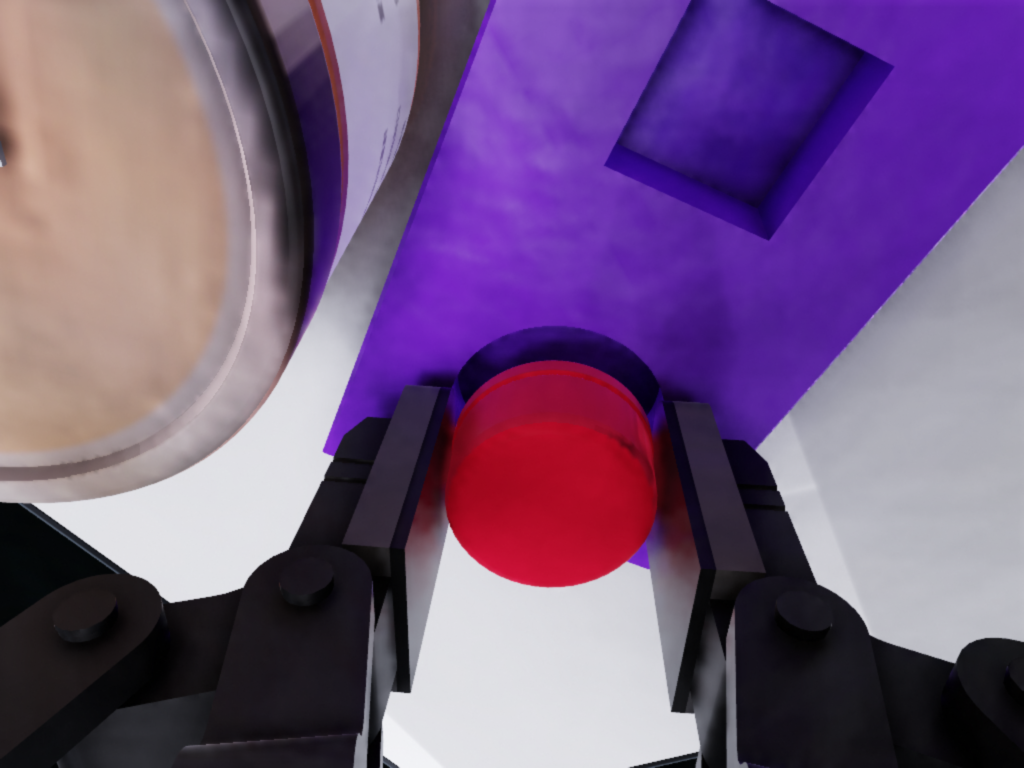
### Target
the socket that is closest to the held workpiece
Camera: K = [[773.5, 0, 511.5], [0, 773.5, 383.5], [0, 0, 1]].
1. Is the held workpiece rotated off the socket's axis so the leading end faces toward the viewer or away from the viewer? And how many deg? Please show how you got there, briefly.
Leading end at x=551, y=449
10 mm back along its center line: x=550, y=489
If it were straight, that would be at x=548, y=497
The difference has a component of 7.3 px toward the viewer
At about 4.98 px/mm, that's 7.3 / 4.98 = 1.5 mm
Its back end leans asin(1.5 / 10) = 9° that way, so its leading end points away from the viewer
So: away, 9 deg
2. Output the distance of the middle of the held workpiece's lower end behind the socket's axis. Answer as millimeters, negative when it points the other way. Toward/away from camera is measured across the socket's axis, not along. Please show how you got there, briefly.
Leading end at x=551, y=449, socket at x=555, y=417
Gap along the axis ≈ 3.1 mm
Pushed straight in, it lands at x=553, y=435
Its miss has a component of 18.3 px away from the viewer
Scale that way ≈ 4.93 px/mm
Offset = 18.3 / 4.93 = 3.7 mm
So: 3.7
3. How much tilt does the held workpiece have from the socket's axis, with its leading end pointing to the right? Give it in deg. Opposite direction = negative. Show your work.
Leading end at x=551, y=449
10 mm back along its center line: x=550, y=489
If it were straight, that would be at x=548, y=497
The difference has a component of 1.3 px to the right
At about 7.13 px/mm, that's 1.3 / 7.13 = 0.2 mm
Its back end leans asin(0.2 / 10) = 1° that way, so its leading end points to the left
So: -1
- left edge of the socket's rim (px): x=446, y=408
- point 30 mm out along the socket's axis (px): x=542, y=578
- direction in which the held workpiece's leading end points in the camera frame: [0.07, -0.49, 0.87]
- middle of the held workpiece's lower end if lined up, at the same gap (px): x=554, y=430
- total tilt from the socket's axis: 9 deg
